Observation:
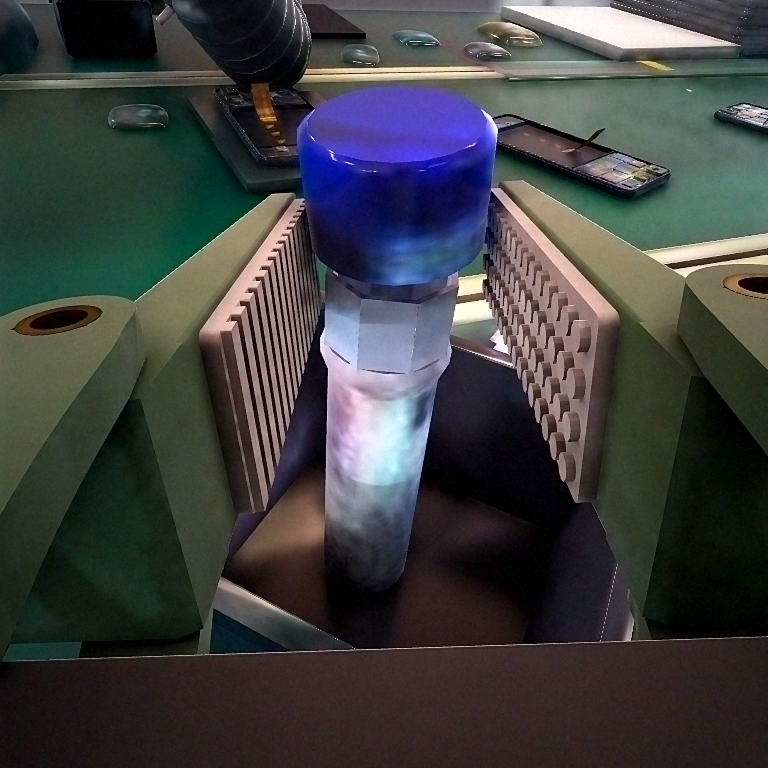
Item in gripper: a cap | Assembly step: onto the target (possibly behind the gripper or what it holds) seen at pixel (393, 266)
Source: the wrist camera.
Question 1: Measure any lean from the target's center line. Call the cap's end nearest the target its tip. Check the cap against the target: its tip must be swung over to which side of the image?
Left

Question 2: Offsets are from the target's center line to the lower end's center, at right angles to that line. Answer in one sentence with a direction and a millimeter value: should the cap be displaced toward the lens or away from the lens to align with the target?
It should be displaced 2.2 mm away from the lens.

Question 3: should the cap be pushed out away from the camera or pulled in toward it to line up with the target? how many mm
pushed out away from the camera, 2.2 mm

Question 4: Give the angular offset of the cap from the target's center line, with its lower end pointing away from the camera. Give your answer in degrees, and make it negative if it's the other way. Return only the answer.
6

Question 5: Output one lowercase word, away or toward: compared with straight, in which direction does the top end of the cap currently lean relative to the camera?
toward

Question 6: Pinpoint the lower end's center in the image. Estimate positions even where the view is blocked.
(397, 231)

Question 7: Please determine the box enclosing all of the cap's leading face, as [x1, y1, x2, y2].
[309, 187, 484, 285]

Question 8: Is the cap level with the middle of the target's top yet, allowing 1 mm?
No

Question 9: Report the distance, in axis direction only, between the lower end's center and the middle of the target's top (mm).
8.9 mm

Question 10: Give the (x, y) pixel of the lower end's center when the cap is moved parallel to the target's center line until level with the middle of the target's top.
(393, 271)
